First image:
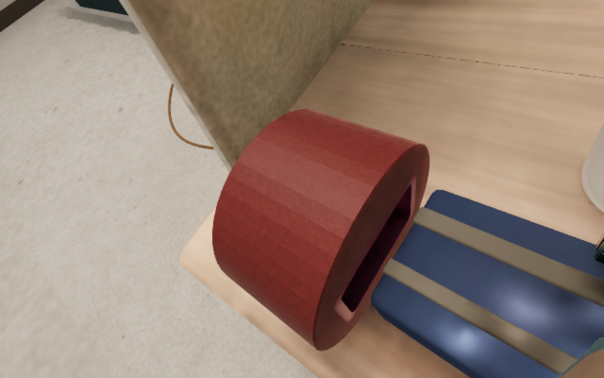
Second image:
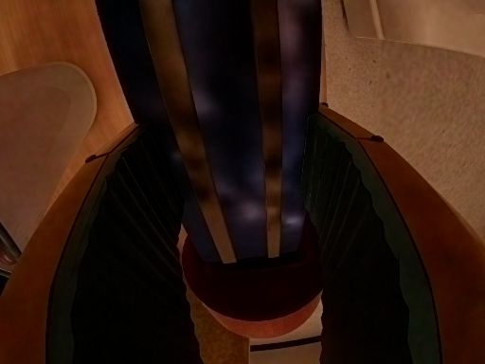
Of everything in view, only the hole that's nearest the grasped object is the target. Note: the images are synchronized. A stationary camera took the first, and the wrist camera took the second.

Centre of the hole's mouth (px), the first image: x=381, y=250
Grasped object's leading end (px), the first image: x=405, y=251
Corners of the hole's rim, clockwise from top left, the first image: x=411, y=180, x=410, y=216, x=352, y=314, x=339, y=298
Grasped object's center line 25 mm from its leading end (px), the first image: x=464, y=282
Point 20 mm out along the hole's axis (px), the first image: x=424, y=273
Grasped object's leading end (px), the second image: x=248, y=237
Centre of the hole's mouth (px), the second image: x=257, y=244
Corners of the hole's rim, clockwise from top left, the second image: x=213, y=227, x=297, y=217, x=308, y=261, x=211, y=272
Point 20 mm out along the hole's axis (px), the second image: x=254, y=224
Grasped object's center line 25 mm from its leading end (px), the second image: x=244, y=211
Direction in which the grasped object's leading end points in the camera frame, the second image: [0.11, 0.71, 0.70]
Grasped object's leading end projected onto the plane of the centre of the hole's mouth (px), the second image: x=250, y=245
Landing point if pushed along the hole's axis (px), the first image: x=385, y=241
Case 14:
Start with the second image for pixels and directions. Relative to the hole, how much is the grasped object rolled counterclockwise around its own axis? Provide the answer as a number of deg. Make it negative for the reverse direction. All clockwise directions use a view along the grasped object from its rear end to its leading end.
1
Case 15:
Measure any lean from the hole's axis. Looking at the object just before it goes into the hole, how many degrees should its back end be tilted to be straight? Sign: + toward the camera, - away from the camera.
-4°
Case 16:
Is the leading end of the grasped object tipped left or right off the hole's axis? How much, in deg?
1° left
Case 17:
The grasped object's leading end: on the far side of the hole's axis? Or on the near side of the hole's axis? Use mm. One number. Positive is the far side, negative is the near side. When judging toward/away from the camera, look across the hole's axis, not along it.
0
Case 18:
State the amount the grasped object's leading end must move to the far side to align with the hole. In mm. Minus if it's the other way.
0
